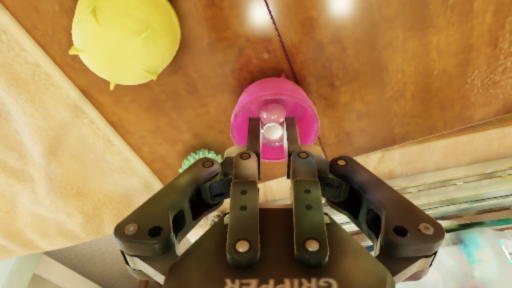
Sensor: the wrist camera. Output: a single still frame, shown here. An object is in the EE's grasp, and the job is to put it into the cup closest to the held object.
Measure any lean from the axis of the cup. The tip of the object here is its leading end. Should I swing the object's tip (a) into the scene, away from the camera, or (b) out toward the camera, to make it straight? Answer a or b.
b
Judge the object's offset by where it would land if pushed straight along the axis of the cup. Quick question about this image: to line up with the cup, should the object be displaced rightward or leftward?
It should be displaced rightward.
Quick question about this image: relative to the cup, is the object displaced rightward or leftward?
It's displaced leftward.
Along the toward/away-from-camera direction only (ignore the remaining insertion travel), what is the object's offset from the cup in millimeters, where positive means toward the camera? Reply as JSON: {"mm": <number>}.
{"mm": 3}
